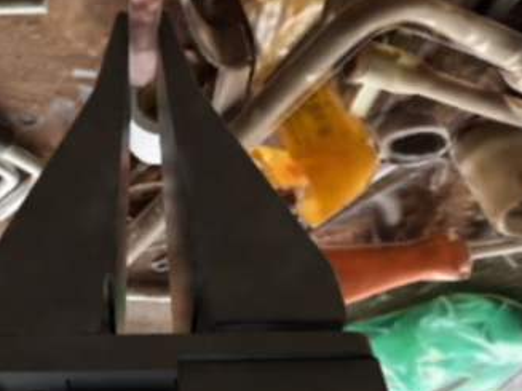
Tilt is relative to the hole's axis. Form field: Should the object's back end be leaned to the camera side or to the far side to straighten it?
The back end should be leaned 4.1° to the camera side.
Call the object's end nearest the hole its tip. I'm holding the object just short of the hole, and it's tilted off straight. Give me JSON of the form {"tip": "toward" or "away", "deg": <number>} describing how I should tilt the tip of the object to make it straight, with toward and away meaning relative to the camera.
{"tip": "away", "deg": 4.1}
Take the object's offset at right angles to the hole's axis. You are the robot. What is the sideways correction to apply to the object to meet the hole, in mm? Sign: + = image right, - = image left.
+6.9 mm
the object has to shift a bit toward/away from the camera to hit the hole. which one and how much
toward, 4.5 mm
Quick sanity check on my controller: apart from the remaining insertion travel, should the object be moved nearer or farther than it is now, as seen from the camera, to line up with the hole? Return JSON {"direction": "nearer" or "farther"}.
{"direction": "nearer"}
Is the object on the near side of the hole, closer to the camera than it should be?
No
